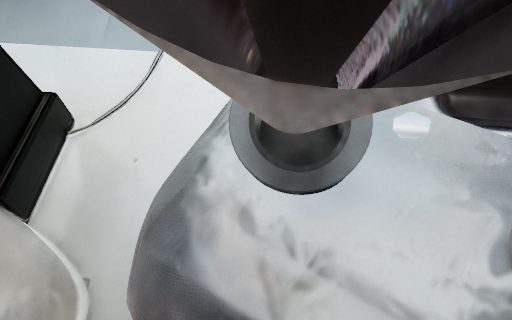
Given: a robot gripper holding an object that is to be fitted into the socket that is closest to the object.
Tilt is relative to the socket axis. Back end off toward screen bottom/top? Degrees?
Toward screen bottom, 9°

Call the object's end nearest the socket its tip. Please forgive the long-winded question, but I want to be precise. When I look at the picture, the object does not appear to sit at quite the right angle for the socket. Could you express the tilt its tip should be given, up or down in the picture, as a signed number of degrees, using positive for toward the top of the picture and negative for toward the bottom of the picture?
-9°
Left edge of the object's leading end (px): (252, 91)
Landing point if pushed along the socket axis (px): (295, 93)
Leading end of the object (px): (295, 89)
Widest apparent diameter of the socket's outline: 91 px
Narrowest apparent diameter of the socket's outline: 89 px
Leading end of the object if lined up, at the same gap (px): (299, 118)
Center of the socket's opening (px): (299, 120)
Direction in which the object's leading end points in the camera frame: [0.09, -0.07, 0.99]

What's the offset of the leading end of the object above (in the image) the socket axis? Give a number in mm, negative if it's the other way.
17.5

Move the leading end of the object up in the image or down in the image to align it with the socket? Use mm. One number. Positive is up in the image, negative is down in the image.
-17.5
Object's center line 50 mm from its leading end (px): (298, 74)
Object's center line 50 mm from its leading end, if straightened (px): (295, 56)
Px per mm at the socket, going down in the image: 1.6

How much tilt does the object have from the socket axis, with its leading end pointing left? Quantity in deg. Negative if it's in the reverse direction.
1

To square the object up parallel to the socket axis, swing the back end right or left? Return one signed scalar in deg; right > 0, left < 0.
-1
